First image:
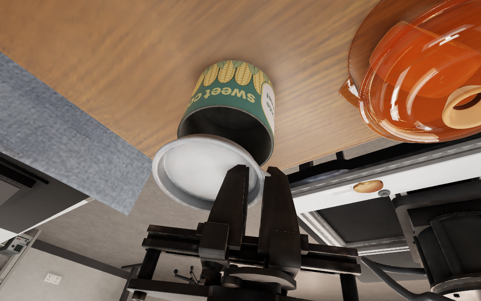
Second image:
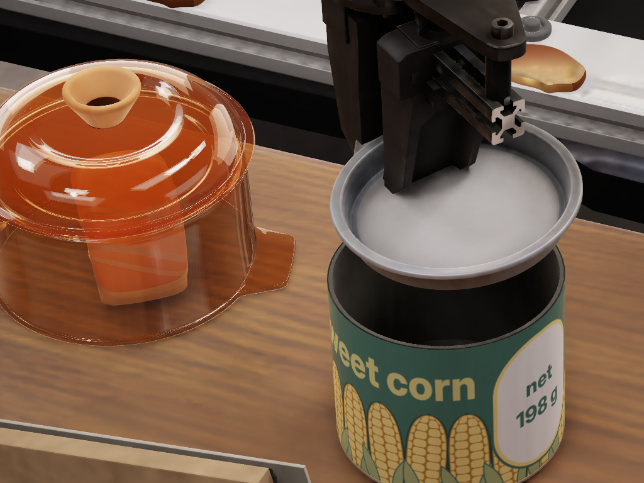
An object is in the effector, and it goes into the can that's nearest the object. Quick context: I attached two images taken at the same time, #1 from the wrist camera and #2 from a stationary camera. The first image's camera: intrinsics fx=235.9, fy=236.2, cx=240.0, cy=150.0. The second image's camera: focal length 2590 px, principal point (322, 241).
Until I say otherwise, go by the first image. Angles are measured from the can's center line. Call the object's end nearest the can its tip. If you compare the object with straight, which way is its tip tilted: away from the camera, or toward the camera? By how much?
Away from the camera, 5 degrees

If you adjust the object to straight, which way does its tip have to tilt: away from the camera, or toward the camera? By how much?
Toward the camera, 5 degrees

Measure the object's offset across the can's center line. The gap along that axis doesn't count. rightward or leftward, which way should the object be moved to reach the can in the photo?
rightward

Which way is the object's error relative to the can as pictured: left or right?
Left

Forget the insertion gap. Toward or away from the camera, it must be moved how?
Toward the camera

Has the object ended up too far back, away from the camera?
Yes

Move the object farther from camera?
No

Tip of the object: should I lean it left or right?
Left.

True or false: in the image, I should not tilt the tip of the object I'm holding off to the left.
False
